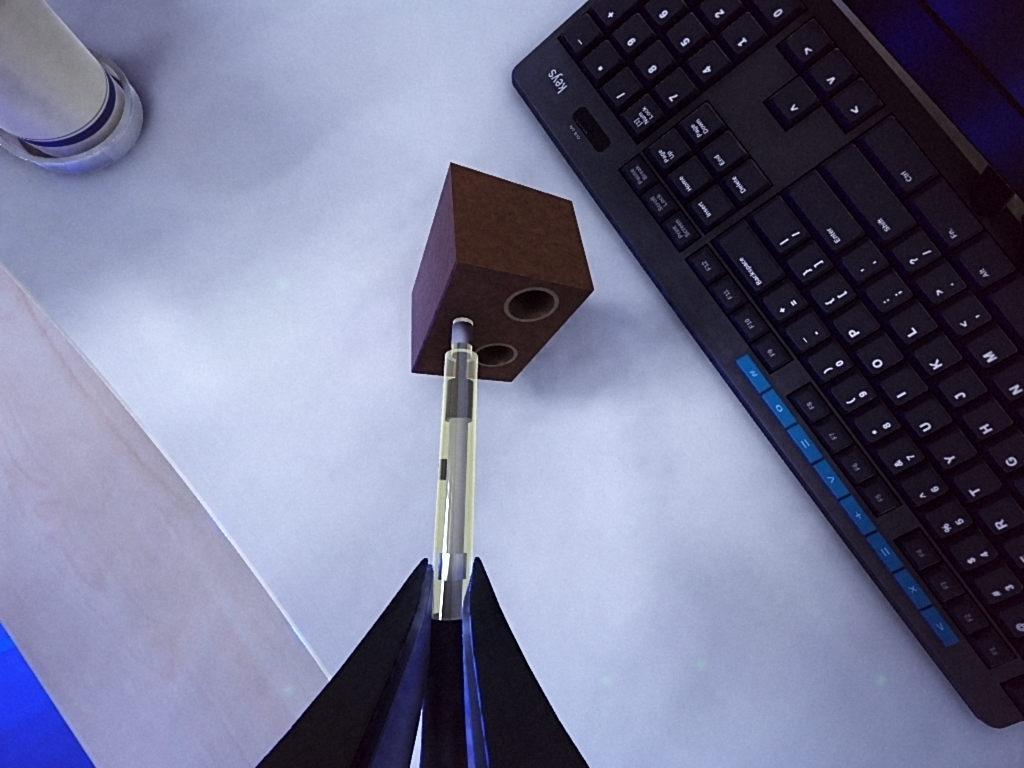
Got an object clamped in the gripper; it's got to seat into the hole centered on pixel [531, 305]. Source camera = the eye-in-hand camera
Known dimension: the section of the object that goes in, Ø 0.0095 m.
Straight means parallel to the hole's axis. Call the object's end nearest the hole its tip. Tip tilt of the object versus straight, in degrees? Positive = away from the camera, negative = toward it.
-4.3°
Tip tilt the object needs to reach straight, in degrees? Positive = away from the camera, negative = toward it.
+4.3°
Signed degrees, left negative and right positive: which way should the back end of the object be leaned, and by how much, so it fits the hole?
+5.8°
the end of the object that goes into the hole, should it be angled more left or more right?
left
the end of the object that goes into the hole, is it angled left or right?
right
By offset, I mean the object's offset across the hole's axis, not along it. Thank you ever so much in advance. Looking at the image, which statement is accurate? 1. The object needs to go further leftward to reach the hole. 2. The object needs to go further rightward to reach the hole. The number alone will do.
2
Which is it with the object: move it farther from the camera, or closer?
Move it closer to the camera, 2.1 mm.
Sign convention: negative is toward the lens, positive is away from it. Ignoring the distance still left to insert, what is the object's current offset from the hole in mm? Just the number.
2.1
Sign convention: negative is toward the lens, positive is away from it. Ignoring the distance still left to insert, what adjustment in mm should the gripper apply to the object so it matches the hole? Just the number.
-2.1
